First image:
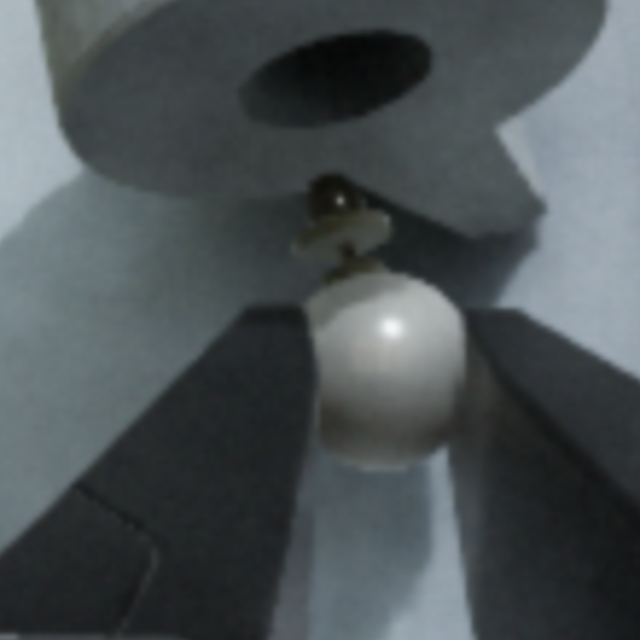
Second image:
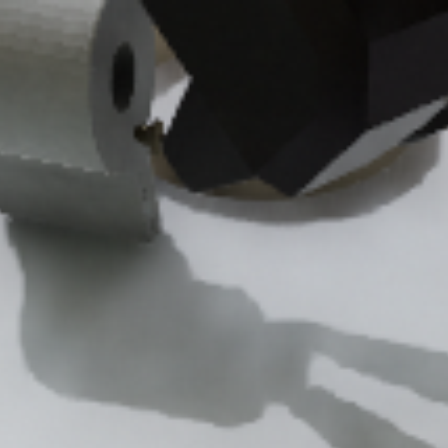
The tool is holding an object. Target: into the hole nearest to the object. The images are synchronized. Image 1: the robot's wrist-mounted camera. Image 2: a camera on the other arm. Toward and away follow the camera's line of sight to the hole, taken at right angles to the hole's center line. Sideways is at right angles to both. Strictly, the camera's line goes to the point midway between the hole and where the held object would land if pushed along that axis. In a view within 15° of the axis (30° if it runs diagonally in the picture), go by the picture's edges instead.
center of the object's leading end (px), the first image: [326, 177]
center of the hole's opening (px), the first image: [335, 82]
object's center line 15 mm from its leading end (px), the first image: [383, 385]
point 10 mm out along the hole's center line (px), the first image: [372, 225]
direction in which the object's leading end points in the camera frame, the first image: [-0.23, -0.93, 0.30]
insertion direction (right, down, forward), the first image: [-0.20, -0.92, 0.35]
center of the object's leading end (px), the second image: [134, 132]
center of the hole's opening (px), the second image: [123, 77]
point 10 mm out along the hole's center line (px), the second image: [171, 86]
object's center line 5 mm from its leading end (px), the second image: [158, 137]
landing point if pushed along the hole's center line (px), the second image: [123, 130]
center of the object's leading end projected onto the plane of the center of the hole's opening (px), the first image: [318, 146]
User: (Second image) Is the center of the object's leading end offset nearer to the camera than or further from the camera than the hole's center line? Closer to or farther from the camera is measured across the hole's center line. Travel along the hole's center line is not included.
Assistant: further
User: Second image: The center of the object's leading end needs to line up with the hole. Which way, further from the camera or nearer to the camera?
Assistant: nearer
